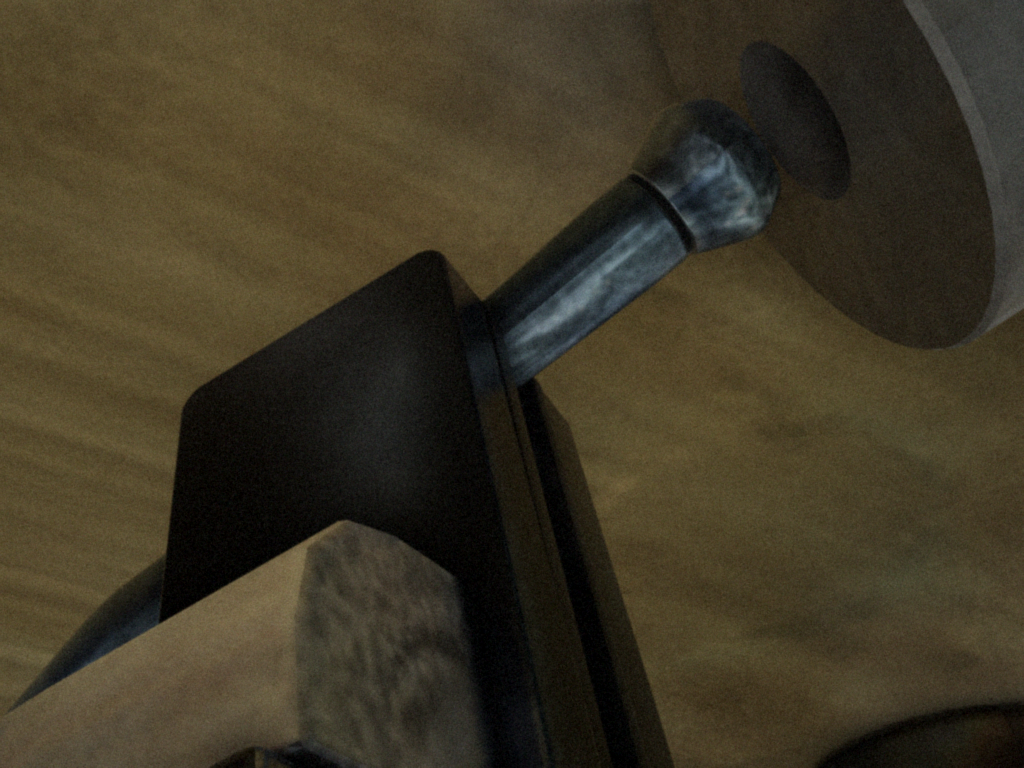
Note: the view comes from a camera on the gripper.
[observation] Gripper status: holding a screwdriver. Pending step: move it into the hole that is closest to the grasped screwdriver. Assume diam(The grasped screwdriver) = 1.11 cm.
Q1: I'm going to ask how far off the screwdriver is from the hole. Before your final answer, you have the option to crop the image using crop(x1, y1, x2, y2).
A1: crop(410, 0, 960, 550)
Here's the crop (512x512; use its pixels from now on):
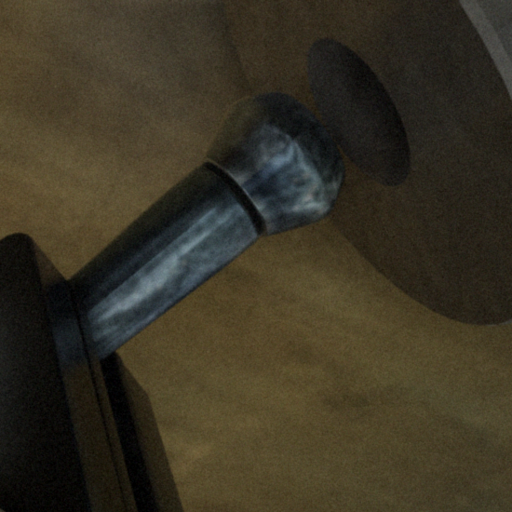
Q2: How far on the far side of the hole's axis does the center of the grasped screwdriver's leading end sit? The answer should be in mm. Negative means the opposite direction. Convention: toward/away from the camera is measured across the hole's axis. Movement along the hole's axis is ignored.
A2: -0.5
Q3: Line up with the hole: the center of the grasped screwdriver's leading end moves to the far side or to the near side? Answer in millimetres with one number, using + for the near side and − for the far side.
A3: -0.5
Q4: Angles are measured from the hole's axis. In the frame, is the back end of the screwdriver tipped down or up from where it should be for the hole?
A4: down
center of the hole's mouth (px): [356, 114]
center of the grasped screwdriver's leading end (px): [309, 136]
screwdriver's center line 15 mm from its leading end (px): [156, 261]
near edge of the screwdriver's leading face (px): [330, 122]
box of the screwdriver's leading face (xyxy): [265, 81, 355, 188]
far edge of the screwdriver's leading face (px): [290, 148]
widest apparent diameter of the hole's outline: 166 px
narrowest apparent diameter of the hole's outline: 70 px
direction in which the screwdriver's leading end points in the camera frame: [0.77, -0.63, 0.01]
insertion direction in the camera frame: [0.84, -0.54, 0.02]
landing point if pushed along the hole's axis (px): [354, 107]
